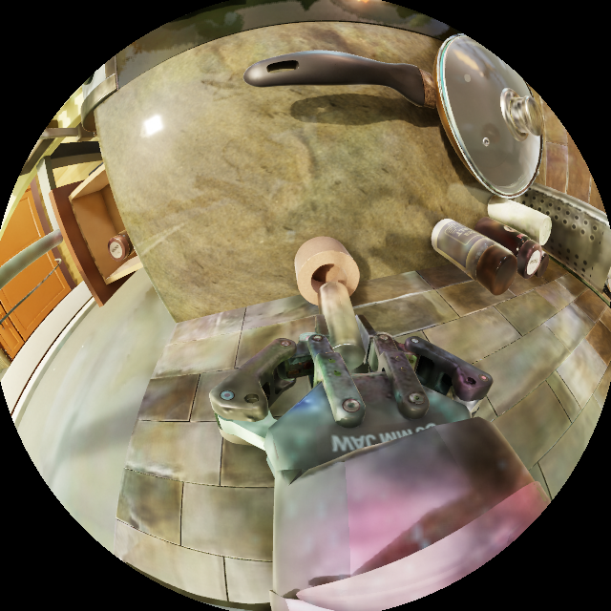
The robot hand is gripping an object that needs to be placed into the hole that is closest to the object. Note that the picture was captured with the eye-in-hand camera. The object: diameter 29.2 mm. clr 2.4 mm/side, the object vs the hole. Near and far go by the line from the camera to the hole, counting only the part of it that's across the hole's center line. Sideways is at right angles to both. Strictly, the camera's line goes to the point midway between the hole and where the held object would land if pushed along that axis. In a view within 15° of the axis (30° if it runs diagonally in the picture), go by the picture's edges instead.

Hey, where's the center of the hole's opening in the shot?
(329, 280)

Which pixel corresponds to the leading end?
(332, 294)

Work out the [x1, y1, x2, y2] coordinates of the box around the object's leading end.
[317, 281, 347, 306]

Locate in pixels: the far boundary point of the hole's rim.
(334, 294)

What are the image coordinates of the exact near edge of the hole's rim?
(323, 265)

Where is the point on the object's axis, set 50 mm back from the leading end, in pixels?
(339, 330)

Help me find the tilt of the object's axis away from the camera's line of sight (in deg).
34°

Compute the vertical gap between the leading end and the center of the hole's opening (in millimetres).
1.5 mm

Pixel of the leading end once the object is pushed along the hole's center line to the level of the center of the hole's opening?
(332, 293)

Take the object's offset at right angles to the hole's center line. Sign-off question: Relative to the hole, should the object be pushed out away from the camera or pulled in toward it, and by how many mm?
In toward the camera, 14.4 mm

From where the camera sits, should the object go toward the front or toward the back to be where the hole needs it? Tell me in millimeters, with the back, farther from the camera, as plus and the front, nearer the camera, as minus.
-14.4 mm

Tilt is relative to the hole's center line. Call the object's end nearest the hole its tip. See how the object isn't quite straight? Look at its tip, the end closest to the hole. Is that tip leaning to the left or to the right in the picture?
Right

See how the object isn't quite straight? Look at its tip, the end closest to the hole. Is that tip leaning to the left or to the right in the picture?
Right
